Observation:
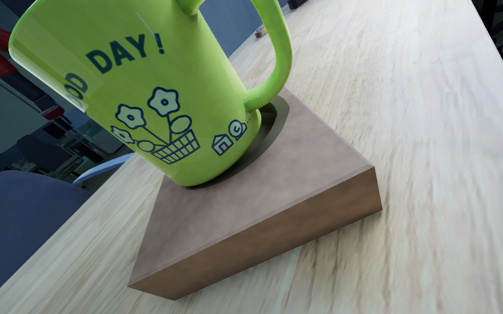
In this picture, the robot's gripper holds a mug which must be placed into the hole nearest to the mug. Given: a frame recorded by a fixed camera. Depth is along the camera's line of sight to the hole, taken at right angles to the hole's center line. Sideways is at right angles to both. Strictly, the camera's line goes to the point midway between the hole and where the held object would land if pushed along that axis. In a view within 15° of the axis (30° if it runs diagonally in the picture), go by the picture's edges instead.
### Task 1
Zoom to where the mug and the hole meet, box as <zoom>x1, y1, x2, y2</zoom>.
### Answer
<zoom>30, 0, 330, 300</zoom>
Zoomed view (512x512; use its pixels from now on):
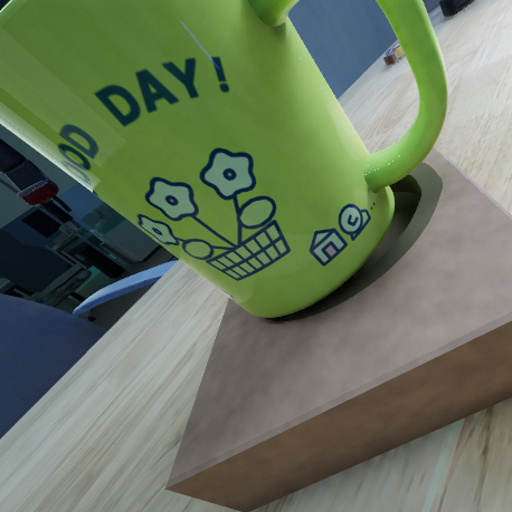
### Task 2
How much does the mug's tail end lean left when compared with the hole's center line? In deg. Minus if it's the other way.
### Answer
1
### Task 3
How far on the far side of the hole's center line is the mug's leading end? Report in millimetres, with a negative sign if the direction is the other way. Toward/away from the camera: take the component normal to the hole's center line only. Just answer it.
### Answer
-7.2
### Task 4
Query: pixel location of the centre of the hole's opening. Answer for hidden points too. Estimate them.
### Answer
(337,228)
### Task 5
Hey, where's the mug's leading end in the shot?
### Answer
(317,244)
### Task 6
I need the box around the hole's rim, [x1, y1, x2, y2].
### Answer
[264, 171, 421, 301]
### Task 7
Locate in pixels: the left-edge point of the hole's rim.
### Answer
(264,286)
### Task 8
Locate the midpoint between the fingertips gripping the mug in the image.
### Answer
(216,92)
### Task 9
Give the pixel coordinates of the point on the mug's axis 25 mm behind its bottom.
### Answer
(281,203)
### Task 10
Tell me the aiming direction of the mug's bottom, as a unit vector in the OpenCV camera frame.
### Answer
[0.50, 0.65, 0.57]
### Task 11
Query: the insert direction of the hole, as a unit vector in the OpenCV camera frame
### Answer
[0.49, 0.66, 0.57]
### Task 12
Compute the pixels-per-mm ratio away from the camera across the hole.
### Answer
0.9
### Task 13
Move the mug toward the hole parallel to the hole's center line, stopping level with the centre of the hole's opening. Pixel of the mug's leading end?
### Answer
(321,249)
